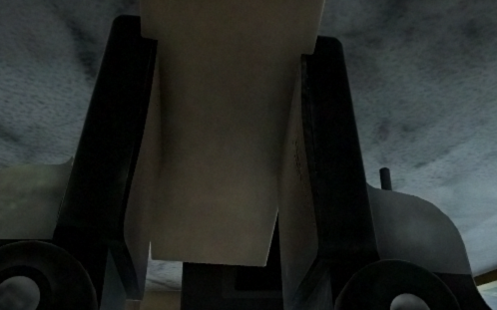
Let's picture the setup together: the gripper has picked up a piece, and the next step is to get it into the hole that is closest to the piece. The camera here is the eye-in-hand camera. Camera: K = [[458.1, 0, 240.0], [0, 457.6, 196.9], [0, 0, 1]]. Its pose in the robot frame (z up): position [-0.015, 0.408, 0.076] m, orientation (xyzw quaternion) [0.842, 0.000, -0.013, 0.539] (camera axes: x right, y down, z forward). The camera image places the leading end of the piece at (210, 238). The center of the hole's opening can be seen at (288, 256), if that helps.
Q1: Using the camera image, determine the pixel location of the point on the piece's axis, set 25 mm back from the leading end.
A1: (218, 148)
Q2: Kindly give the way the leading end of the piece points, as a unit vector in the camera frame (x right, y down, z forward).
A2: [-0.10, 0.73, 0.68]
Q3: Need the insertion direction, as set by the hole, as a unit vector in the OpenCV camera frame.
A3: [0.01, 0.42, 0.91]
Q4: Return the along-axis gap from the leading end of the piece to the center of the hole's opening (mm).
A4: 10.8
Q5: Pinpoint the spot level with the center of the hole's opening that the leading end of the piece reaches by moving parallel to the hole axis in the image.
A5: (213, 253)
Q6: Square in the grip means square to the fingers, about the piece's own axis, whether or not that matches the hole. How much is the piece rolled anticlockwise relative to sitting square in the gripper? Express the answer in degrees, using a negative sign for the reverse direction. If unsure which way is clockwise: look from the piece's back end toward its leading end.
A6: 0
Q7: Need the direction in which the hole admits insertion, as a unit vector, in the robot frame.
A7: [0.00, -1.00, 0.00]
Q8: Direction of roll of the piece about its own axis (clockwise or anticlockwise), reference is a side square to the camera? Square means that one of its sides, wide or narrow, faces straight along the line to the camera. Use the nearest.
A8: Anticlockwise
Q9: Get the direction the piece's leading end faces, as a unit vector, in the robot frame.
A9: [-0.11, -0.92, 0.38]
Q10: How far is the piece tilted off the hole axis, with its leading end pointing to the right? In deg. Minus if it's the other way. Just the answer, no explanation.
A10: -6
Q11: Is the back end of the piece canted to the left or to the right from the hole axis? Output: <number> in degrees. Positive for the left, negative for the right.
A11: -6
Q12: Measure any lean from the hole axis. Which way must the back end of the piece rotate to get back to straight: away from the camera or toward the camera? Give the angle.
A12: Toward the camera, 23°
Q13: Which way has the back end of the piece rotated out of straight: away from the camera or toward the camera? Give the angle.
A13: Away from the camera, 23°
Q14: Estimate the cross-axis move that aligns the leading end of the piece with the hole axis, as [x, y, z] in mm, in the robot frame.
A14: [18.2, 0.0, 0.4]
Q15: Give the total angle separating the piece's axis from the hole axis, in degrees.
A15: 23
